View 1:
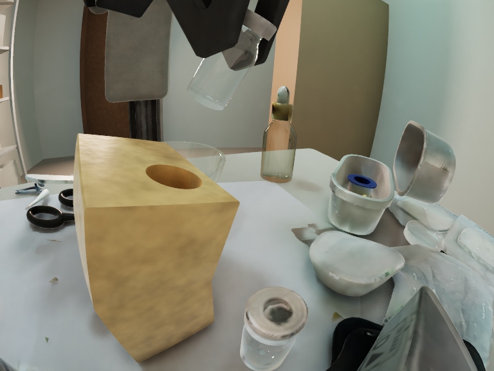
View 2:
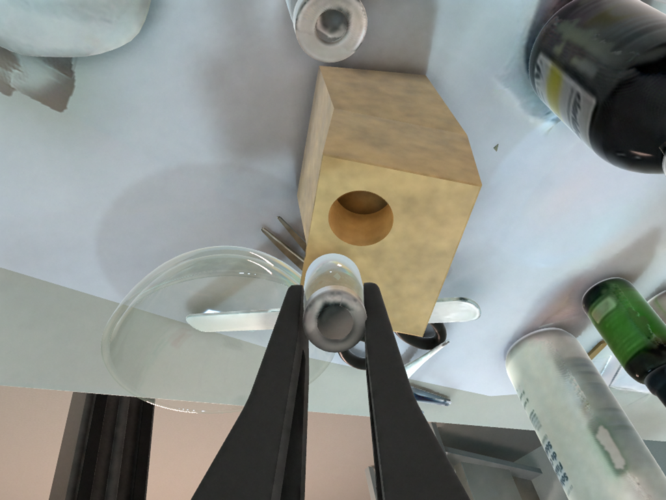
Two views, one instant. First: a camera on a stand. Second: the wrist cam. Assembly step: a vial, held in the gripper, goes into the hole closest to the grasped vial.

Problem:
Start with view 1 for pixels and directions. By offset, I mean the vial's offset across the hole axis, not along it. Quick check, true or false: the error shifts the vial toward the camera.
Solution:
False

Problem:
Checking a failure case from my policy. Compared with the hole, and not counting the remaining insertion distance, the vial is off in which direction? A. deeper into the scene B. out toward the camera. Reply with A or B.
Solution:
A

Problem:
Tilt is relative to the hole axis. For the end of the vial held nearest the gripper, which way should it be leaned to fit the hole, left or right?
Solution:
left

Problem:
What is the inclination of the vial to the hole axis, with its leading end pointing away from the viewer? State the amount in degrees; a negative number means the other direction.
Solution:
22

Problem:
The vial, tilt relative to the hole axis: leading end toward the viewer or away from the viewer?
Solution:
away
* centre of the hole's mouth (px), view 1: (174, 175)
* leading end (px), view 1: (206, 97)
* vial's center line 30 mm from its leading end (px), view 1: (251, 27)
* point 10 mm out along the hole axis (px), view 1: (180, 149)
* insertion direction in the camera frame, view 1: [-0.33, 0.90, 0.30]
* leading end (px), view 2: (332, 280)
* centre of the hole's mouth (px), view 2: (360, 219)
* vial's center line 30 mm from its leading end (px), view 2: (334, 316)
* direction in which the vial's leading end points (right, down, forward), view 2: [-0.01, -0.22, 0.98]
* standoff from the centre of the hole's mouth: 30.0 mm
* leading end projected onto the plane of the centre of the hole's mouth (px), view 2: (341, 223)
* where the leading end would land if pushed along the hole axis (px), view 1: (184, 172)

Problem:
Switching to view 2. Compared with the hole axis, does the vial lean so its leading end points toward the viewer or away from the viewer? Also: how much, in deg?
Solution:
away, 24°

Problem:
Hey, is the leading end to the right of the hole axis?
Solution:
no

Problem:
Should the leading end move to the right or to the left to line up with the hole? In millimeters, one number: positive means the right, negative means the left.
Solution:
6.2

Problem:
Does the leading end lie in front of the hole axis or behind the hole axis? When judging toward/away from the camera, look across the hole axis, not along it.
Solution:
behind
